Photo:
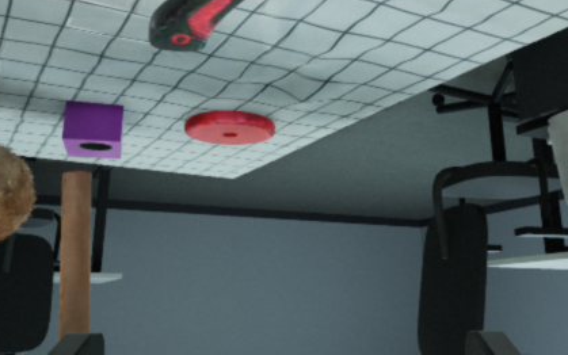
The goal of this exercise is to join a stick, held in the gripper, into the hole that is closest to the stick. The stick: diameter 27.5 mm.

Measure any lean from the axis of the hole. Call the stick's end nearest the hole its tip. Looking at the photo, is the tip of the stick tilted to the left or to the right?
To the left.
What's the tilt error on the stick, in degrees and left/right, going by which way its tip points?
5.1° left
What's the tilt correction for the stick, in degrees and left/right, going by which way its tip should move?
5.1° right
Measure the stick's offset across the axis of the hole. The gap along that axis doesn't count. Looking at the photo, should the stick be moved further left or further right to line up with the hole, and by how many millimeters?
Further right, 15.3 mm
